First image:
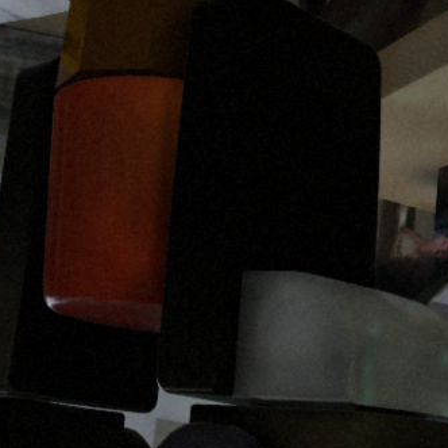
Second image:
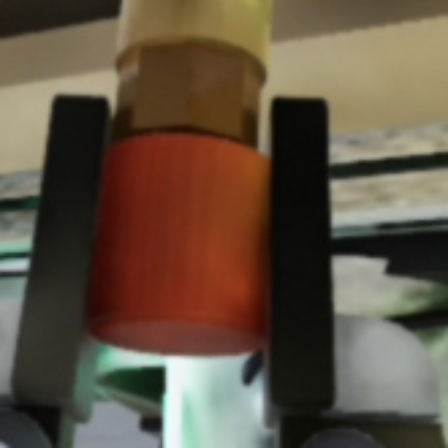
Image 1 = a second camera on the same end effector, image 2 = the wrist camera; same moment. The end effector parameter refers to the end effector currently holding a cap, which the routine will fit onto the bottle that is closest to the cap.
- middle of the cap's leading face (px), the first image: (165, 113)
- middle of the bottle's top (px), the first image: (146, 101)
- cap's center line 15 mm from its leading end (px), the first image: (148, 254)
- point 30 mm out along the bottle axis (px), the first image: (103, 395)
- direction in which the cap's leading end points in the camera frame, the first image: [0.13, -0.95, 0.29]
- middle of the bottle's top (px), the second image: (184, 155)
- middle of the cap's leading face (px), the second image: (190, 167)
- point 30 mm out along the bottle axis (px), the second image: (163, 406)
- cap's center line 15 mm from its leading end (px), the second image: (181, 284)
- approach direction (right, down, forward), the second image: [0.07, -0.83, 0.55]
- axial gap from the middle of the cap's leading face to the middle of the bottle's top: 1 mm
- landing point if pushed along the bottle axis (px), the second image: (190, 162)
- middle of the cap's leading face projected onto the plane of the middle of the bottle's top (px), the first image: (165, 107)
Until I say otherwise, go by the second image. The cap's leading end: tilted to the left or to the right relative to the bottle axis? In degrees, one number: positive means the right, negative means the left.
0
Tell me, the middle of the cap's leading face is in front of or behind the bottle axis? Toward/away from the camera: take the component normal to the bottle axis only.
behind
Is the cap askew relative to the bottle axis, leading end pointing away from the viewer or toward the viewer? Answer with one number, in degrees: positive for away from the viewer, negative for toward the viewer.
-1
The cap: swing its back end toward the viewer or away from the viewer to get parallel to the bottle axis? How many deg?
1° toward
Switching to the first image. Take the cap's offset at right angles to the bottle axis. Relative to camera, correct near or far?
Near
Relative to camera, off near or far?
Far
